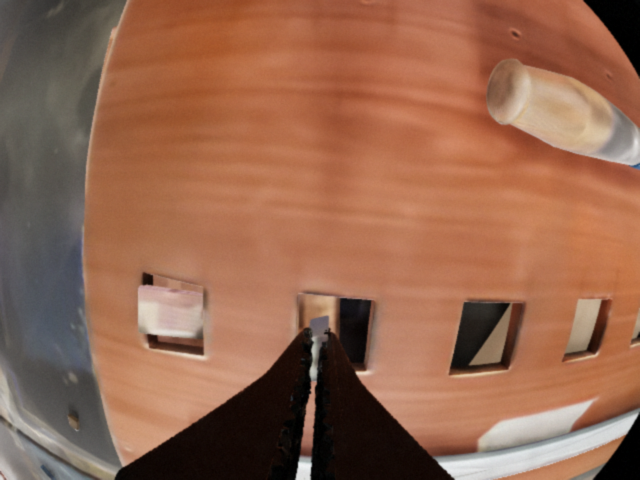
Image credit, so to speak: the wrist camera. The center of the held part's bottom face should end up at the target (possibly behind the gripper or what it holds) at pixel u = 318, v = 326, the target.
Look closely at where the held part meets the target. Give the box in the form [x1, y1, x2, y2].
[230, 200, 440, 410]
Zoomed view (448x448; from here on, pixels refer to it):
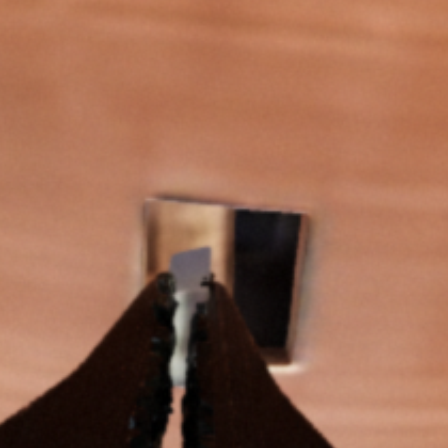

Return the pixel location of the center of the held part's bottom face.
(187, 292)

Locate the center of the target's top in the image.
(188, 270)

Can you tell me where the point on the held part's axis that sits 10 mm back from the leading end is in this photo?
(183, 330)

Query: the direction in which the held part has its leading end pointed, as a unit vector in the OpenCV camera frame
[0.05, -0.28, 0.96]

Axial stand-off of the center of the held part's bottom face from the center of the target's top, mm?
29.9 mm

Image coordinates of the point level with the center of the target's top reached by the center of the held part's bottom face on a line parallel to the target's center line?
(192, 235)

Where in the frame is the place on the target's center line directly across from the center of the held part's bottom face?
(182, 334)

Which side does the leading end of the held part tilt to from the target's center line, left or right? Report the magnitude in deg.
0 degrees

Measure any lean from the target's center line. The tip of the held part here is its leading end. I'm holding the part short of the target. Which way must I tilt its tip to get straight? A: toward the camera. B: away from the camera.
B

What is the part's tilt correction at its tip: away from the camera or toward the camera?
The tip needs 12° away from the camera.

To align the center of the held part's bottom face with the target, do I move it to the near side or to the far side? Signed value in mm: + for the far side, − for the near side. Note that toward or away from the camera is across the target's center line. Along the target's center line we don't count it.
7.7

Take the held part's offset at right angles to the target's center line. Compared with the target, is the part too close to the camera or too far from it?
Too close
